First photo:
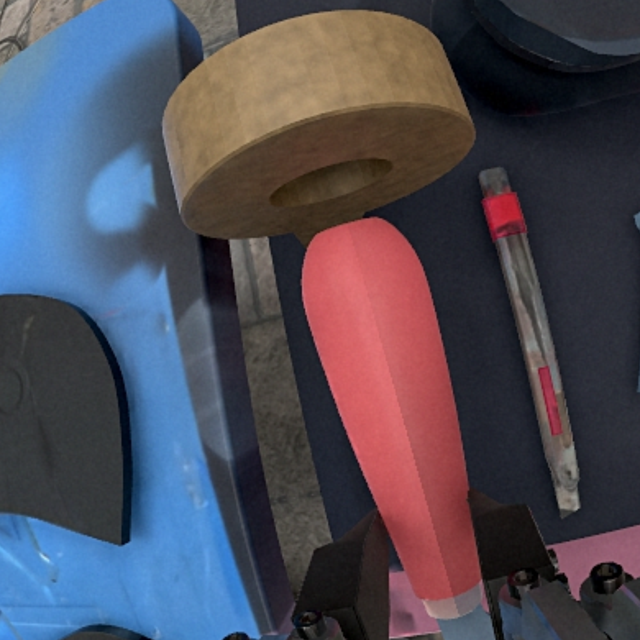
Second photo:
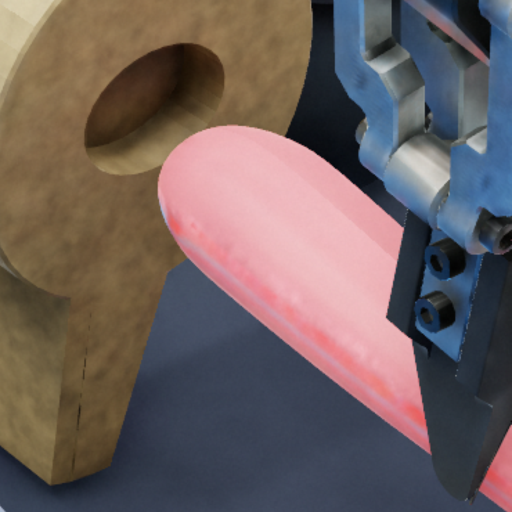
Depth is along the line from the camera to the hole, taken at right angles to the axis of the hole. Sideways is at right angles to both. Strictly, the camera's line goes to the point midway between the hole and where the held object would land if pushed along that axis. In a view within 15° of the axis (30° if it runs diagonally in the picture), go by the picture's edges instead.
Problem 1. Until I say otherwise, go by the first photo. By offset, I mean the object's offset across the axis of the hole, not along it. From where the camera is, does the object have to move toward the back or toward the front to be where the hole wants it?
front
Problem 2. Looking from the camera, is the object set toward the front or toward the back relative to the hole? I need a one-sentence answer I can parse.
It is set toward the back.
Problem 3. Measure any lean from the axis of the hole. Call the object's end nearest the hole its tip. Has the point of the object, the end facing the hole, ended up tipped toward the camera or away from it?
Toward the camera
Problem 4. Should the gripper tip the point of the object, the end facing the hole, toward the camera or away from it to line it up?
Away from it
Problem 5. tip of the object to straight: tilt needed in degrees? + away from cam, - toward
+4.8°
